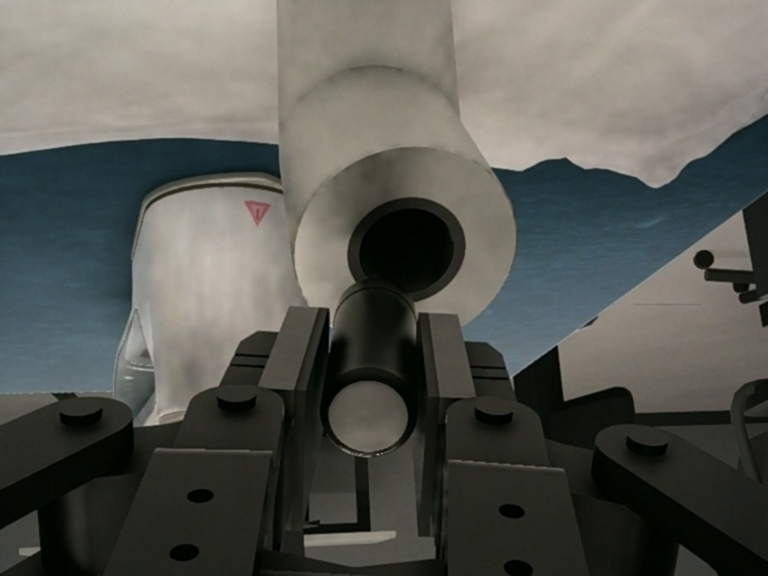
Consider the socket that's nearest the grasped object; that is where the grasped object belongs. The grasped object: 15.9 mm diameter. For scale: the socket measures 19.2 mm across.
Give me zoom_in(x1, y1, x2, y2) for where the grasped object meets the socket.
zoom_in(120, 116, 580, 576)
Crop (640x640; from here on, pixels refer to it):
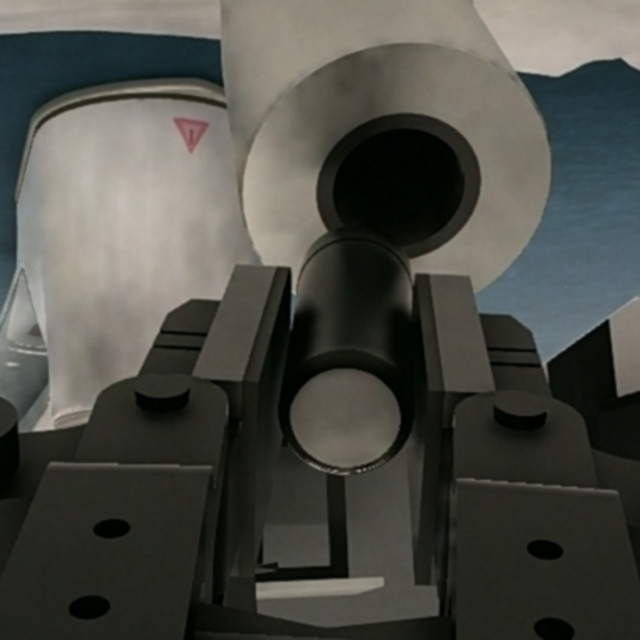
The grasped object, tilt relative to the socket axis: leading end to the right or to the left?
Right
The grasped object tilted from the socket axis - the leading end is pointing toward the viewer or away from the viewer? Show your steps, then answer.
Leading end at [355, 278]
30 mm back along its center line: [349, 364]
If it were straight, that would be at [391, 410]
The difference has a component of 50.3 px toward the viewer
At about 6.65 px/mm, that's 50.3 / 6.65 = 7.6 mm
Its back end leans asin(7.6 / 30) = 15° that way, so its leading end points away from the viewer
Answer: Away
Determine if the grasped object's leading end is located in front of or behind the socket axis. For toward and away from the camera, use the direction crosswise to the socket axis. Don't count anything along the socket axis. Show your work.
Leading end at [355, 278], socket at [399, 189]
Gap along the axis ≈ 8.4 mm
Pushed straight in, it lands at [347, 248]
Its miss has a component of 40.7 px away from the viewer
Scale that way ≈ 5.93 px/mm
Offset = 40.7 / 5.93 = 6.9 mm
Answer: Behind
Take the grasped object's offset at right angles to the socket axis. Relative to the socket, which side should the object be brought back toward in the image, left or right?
Right
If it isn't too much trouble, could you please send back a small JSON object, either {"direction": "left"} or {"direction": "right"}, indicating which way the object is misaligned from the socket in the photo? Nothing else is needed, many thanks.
{"direction": "left"}
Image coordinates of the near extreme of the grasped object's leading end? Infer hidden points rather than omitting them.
[340, 226]
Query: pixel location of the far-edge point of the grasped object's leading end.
[370, 329]
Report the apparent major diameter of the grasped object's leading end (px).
113
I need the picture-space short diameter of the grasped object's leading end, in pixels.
106
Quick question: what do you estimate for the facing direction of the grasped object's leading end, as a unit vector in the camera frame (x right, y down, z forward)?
[0.02, -0.31, 0.95]
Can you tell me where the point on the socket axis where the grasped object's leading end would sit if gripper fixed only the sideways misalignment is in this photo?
[409, 218]
